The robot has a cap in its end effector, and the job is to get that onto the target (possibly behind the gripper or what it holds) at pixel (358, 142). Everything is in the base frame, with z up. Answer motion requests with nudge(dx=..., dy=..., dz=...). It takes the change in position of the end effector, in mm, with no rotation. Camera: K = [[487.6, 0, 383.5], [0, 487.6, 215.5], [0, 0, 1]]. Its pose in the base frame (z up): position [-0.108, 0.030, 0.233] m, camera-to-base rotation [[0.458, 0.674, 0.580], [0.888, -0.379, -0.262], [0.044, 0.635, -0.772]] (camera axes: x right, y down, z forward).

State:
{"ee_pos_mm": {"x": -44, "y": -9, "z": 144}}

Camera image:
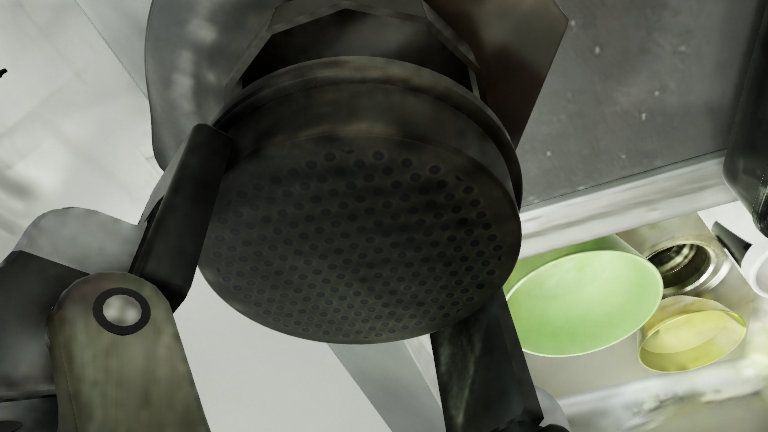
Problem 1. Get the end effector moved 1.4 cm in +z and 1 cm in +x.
nudge(dx=10, dy=0, dz=14)

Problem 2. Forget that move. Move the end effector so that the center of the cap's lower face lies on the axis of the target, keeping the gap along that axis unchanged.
nudge(dx=-9, dy=5, dz=0)
